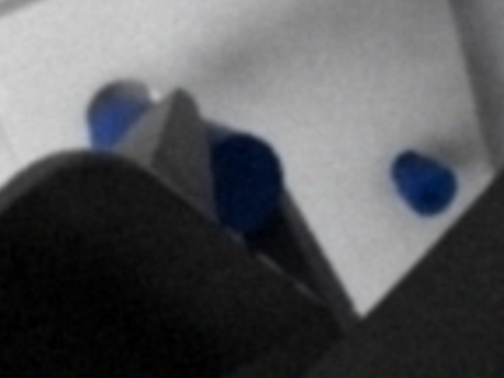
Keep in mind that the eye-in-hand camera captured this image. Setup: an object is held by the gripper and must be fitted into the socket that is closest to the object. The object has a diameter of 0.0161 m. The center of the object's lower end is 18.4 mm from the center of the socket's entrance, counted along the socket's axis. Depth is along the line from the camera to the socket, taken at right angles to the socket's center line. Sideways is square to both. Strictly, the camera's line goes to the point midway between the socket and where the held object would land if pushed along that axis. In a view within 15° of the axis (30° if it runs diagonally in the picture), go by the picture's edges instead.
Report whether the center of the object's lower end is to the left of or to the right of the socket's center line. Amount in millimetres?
1.3 mm left
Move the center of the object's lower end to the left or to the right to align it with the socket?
right
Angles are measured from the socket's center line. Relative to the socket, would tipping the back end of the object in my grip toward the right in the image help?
No
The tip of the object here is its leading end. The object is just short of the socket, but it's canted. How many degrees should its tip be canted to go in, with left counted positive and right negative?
-14°
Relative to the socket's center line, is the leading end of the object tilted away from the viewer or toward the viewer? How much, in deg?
5° away
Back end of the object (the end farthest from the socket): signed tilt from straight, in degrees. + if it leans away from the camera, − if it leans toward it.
-5°
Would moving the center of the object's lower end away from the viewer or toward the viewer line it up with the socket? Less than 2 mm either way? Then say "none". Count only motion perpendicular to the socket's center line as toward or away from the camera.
away
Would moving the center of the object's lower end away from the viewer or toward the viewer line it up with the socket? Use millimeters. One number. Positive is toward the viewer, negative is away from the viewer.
-4.1
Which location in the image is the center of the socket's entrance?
(125, 116)
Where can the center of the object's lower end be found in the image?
(127, 133)
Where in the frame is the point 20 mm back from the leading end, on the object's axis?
(165, 151)
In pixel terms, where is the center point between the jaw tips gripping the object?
(194, 139)
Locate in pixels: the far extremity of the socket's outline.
(141, 147)
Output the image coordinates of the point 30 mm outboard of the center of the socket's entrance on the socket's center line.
(153, 169)
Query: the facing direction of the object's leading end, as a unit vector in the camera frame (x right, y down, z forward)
[-0.38, -0.12, 0.92]
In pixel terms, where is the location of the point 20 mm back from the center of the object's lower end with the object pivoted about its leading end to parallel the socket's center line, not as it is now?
(147, 172)
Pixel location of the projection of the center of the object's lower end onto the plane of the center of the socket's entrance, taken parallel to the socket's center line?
(111, 103)
